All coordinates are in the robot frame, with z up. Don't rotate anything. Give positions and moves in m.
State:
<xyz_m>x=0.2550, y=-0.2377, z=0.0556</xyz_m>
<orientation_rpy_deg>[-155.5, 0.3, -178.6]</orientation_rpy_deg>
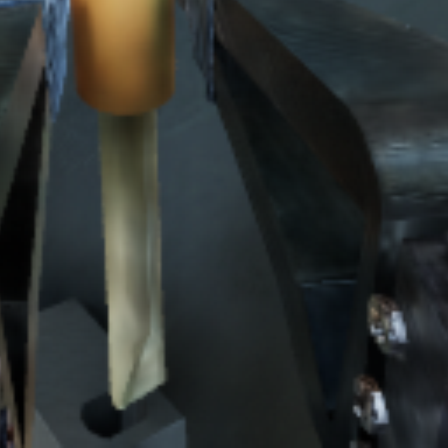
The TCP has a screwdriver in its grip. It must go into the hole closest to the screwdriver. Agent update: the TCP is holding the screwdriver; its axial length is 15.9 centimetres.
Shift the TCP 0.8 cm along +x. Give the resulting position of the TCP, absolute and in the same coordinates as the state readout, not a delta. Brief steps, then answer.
Now at x=0.2550, y=-0.2377, z=0.0556
Move by x=0.0080, y=0.0000, z=0.0000
x: 0.2550 + 0.0080 = 0.2630
y: -0.2377 + 0.0000 = -0.2377
z: 0.0556 + 0.0000 = 0.0556
=> x=0.2630, y=-0.2377, z=0.0556
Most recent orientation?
[-155.5, 0.3, -178.6]
